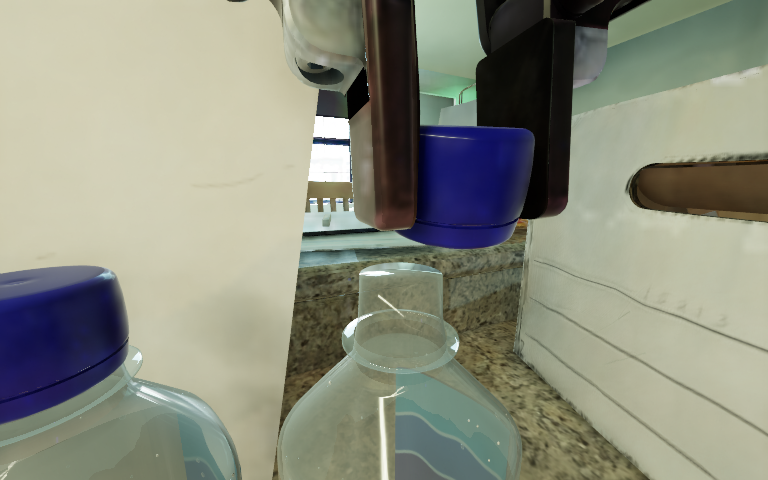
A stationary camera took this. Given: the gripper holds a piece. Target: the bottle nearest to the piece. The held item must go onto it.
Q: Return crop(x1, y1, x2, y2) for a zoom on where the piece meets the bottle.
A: crop(320, 40, 700, 420)
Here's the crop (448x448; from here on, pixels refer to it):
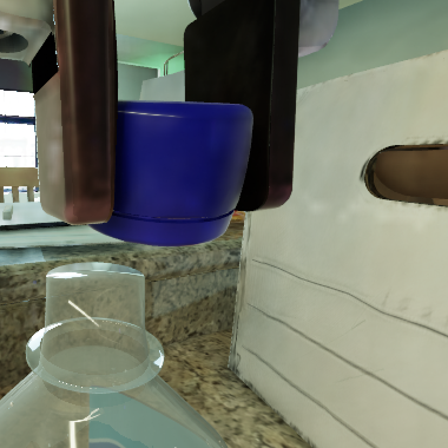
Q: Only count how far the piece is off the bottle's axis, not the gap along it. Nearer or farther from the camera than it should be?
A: nearer
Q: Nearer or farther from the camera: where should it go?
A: farther
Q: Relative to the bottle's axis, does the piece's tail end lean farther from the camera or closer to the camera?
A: Closer
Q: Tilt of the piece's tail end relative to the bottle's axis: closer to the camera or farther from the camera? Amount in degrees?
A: 11° closer
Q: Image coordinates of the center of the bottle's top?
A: (95, 274)
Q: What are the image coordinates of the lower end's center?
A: (150, 218)
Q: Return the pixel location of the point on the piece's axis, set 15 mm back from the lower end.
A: (159, 141)
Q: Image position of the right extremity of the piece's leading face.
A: (224, 224)
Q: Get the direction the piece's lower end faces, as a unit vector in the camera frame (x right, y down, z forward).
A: [-0.03, 0.92, 0.38]
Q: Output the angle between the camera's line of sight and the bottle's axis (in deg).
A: 73
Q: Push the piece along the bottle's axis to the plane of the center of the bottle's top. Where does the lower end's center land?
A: (147, 287)
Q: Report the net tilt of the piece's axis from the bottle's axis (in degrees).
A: 12
